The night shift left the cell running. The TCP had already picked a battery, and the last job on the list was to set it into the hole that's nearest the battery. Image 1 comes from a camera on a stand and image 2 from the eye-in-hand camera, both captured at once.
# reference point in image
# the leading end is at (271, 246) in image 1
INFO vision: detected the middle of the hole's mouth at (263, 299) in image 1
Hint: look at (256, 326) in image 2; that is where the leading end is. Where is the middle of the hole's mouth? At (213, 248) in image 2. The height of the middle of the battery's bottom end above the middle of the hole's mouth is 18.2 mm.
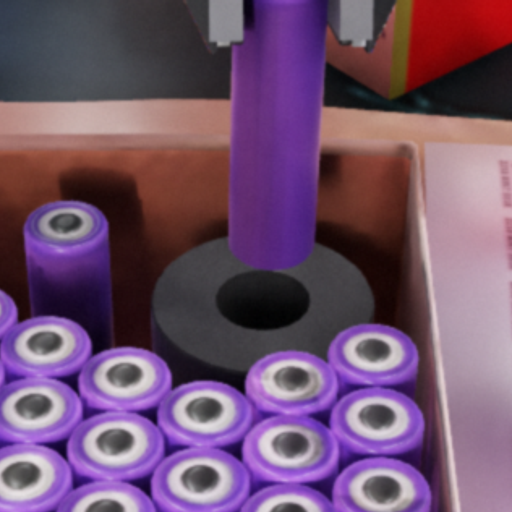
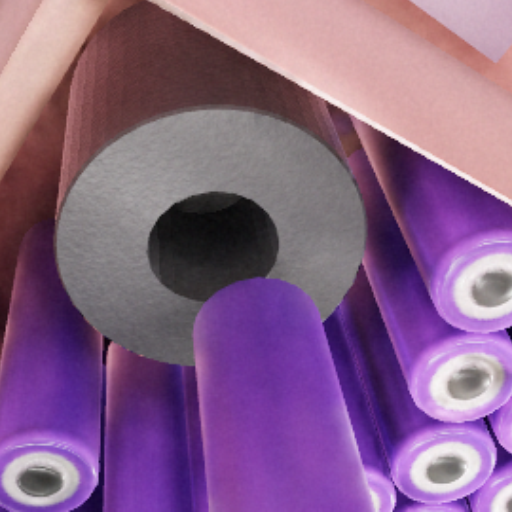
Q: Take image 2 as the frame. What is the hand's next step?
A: Move the battery 4.4 mm left and 1.8 mm towards the camera. Then push it straight in.
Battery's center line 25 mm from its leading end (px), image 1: (275, 147)
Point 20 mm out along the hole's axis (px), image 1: (264, 226)
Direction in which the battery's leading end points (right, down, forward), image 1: [-0.06, 0.78, 0.63]
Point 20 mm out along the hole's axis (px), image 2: (224, 329)
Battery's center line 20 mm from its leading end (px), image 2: (275, 426)
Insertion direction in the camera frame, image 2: [-0.12, -0.53, 0.84]
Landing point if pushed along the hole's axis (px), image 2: (242, 253)
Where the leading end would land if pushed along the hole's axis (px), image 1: (269, 312)
